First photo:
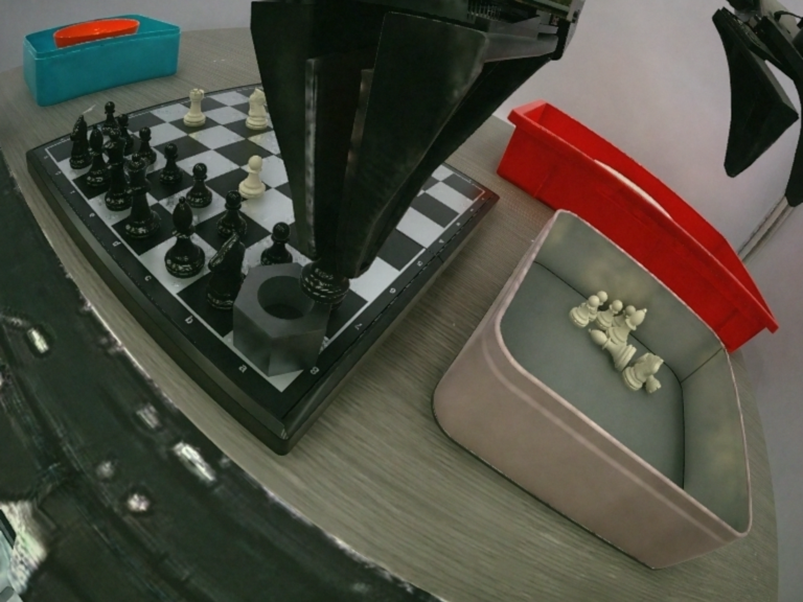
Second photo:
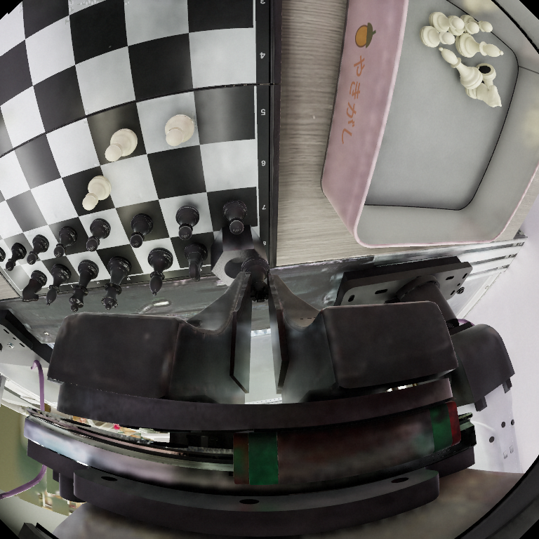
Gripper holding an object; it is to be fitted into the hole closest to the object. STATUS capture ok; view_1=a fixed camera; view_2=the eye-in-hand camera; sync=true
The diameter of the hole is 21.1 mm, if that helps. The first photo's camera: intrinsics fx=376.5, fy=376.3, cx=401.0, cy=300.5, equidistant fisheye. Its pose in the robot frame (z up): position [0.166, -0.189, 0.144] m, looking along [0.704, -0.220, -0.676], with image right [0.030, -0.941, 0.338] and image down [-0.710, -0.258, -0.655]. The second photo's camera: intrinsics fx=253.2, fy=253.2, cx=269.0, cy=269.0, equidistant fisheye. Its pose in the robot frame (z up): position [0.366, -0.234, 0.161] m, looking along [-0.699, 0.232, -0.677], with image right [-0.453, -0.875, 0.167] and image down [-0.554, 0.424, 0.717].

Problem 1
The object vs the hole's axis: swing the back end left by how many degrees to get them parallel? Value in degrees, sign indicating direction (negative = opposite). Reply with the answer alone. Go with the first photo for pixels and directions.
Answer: +5
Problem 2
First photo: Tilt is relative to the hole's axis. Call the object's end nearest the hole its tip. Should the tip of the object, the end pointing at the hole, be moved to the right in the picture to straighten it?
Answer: Yes
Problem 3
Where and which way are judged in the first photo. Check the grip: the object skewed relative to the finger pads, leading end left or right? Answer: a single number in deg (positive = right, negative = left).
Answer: -7
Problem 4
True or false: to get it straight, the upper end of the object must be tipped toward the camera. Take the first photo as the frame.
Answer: True
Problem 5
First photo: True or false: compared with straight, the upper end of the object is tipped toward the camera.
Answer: False
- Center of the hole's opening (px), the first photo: (286, 296)
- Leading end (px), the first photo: (321, 288)
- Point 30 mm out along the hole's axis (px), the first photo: (298, 231)
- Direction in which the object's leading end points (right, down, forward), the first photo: [-0.40, 0.75, 0.53]
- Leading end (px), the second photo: (255, 266)
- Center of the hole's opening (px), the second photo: (239, 268)
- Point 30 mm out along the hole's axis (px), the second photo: (244, 304)
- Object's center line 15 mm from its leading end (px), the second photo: (257, 281)
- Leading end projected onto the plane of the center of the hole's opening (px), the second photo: (253, 259)
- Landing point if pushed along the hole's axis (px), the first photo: (318, 301)
